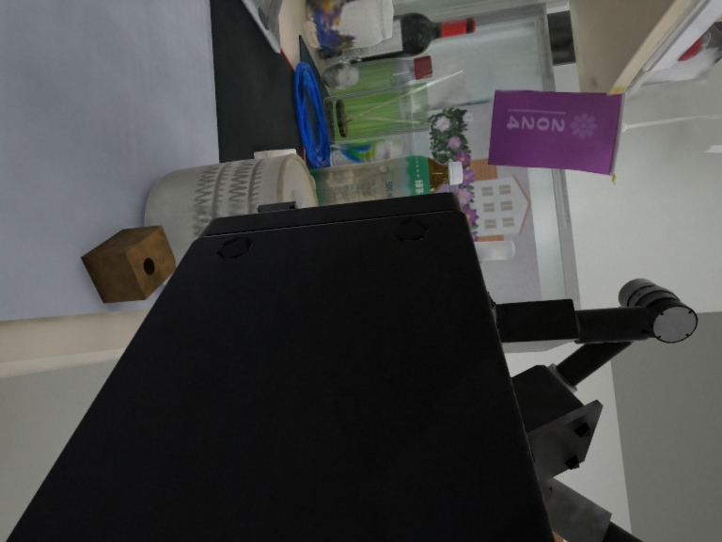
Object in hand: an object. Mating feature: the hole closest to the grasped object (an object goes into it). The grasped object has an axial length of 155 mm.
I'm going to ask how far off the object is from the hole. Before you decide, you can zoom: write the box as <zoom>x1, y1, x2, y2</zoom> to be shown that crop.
<zoom>120, 220, 220, 320</zoom>
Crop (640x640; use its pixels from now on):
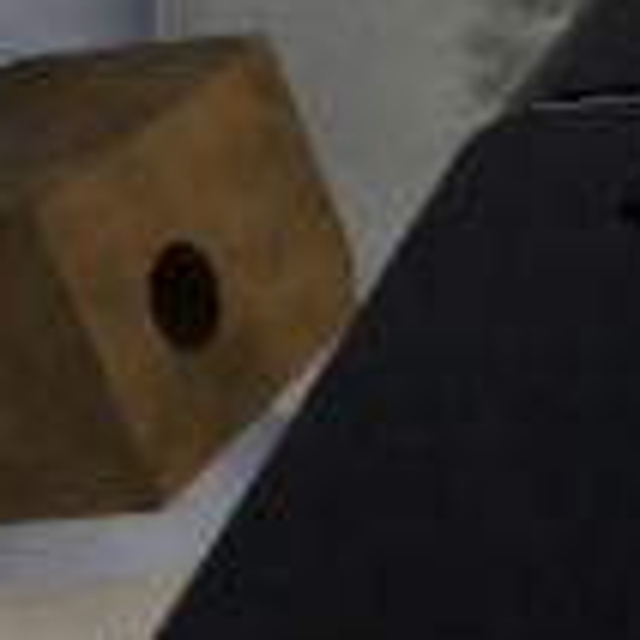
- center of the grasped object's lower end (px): (378, 280)
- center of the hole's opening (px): (185, 296)
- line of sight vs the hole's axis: 55°
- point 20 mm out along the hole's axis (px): (429, 274)

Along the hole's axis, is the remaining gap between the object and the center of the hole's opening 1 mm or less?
no
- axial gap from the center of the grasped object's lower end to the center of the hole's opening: 14.2 mm
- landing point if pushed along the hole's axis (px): (208, 295)
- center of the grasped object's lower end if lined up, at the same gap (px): (358, 281)

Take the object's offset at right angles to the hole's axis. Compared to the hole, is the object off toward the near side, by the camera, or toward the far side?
Toward the far side, 2.7 mm.

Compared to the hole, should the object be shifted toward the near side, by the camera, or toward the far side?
Toward the near side, 2.7 mm.

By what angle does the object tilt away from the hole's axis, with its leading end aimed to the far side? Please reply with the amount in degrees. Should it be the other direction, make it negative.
+3
